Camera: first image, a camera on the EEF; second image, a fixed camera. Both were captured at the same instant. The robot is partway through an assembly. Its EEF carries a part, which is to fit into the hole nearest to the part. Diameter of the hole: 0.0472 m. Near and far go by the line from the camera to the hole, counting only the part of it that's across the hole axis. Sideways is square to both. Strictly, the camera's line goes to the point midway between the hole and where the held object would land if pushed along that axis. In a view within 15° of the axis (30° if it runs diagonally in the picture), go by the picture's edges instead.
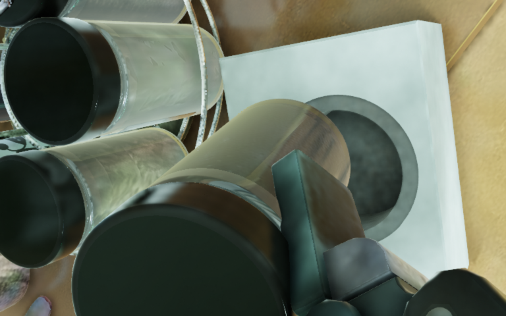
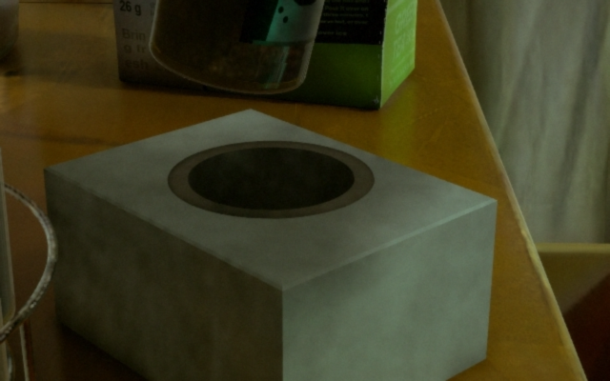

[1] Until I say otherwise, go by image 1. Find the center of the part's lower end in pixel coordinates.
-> [284, 162]

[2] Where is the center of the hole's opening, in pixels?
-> [339, 172]

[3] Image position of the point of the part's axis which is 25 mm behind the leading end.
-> [265, 189]

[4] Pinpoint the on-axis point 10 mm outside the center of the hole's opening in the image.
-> [330, 178]

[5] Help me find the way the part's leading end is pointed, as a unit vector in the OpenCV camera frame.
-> [0.28, -0.31, 0.91]

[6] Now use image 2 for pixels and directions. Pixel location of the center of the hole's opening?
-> [271, 176]

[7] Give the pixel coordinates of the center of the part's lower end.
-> [226, 66]

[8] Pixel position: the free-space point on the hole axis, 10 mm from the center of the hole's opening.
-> [271, 143]

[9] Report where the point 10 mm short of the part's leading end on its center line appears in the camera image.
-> [233, 31]

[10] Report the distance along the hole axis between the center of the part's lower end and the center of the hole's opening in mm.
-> 31.5 mm

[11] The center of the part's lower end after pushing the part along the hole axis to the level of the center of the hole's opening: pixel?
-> [228, 172]

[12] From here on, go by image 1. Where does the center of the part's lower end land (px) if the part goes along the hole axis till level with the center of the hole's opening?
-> [317, 146]

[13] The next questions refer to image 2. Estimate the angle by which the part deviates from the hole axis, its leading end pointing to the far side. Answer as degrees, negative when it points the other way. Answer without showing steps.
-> 1

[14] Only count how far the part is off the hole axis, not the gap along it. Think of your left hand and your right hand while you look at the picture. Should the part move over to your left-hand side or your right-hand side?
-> It should move over to the right-hand side.

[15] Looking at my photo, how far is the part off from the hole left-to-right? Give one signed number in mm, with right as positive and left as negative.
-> -12.1 mm

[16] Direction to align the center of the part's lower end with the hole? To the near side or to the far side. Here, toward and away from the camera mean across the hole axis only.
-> Near side

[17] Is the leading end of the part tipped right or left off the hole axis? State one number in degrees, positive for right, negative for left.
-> -13

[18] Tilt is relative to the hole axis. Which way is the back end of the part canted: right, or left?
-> It's canted right.

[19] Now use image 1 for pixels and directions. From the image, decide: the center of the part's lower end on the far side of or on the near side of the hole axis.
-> Far side

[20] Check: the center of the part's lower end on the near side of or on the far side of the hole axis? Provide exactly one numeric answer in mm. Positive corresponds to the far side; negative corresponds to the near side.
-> 2.4

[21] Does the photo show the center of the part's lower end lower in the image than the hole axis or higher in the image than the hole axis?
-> Higher

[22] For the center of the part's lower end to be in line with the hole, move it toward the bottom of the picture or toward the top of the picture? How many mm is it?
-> 12.4 mm down
